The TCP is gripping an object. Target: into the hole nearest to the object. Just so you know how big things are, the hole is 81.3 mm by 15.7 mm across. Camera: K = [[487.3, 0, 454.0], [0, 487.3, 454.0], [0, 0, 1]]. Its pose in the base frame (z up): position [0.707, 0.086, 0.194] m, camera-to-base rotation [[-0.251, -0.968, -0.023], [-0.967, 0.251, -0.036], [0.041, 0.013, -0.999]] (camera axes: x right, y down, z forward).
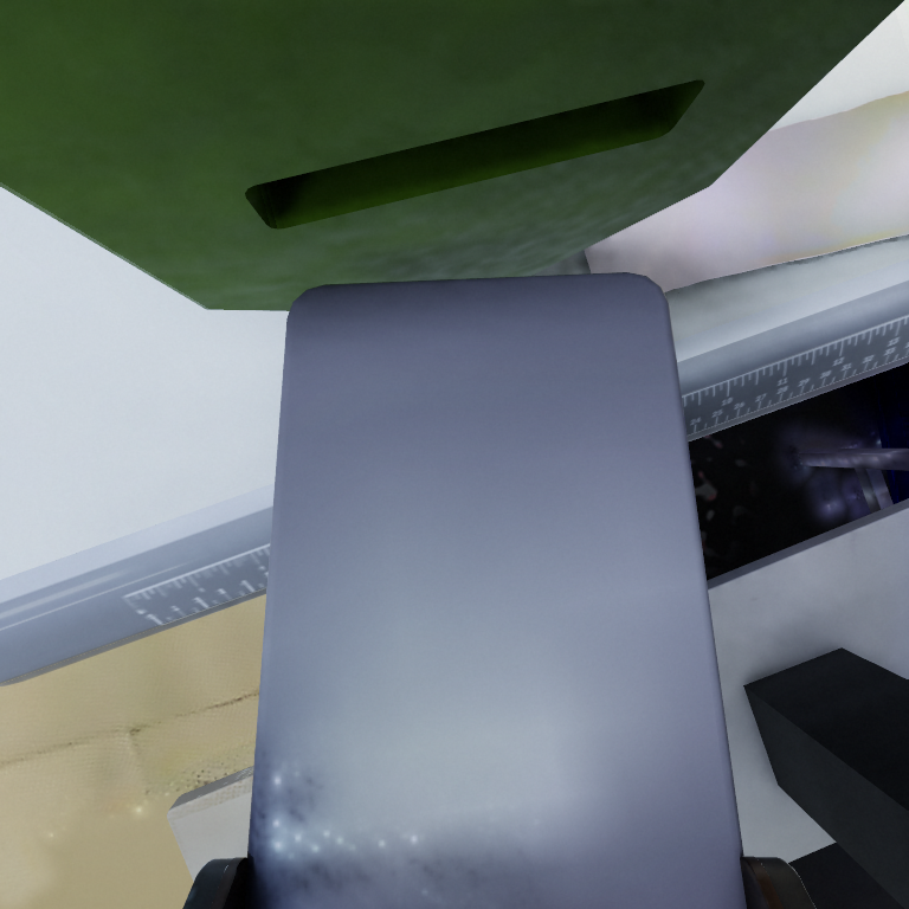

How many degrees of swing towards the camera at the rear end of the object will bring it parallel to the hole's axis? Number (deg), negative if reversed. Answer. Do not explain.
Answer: -17
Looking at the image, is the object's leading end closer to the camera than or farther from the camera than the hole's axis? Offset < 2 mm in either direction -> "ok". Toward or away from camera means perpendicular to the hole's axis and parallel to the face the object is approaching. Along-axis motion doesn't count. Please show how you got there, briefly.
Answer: Leading end at [473, 291], hole at [475, 159]
Gap along the axis ≈ 17.9 mm
Pushed straight in, it lands at [453, 211]
Its miss has a component of 41.4 px farther from the camera
Scale that way ≈ 2.47 px/mm
Offset = 41.4 / 2.47 = 16.8 mm
Answer: farther
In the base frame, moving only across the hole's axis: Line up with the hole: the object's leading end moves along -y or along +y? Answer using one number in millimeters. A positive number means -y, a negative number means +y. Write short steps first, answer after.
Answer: Move right ≈ 6.7 mm, along [0.00, -0.98, 0.19]
Move farther from the camera ≈ -16.7 mm, along [0.00, -0.19, -0.98]
y: 6.7 × -0.98 + -16.7 × -0.19 = -3.4 mm
Answer: 3.4
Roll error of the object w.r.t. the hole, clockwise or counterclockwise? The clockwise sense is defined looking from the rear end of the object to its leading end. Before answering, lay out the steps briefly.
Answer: Across its leading end, its midline runs from [312, 297] to [639, 284]
Matched to the hole, that would run from [310, 293] to [636, 289]
So it's rolled about 3° counterclockwise
Answer: counterclockwise
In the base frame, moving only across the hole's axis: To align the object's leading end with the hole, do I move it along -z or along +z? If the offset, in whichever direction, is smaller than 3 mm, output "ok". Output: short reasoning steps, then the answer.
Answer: Move right ≈ 6.7 mm, along [0.00, -0.98, 0.19]
Move farther from the camera ≈ -16.7 mm, along [0.00, -0.19, -0.98]
z: 6.7 × 0.19 + -16.7 × -0.98 = 17.6 mm
Answer: +z
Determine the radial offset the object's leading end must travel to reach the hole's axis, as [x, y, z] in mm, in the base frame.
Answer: [0.0, -3.5, 17.7]
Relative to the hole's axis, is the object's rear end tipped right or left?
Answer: left
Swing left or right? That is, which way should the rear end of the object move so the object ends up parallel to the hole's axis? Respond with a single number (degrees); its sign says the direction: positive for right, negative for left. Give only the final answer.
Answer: 11
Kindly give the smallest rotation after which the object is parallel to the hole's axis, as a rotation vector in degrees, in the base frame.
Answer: [0, -15, 14]
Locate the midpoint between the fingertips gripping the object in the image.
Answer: [486, 819]
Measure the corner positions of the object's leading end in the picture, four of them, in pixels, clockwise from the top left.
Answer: [302, 281], [649, 266], [630, 300], [321, 312]
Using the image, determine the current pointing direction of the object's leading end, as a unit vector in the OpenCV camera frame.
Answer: [-0.02, -0.97, 0.24]
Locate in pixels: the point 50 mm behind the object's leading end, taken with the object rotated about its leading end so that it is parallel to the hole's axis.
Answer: [530, 511]
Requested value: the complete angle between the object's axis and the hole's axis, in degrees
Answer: 20 degrees
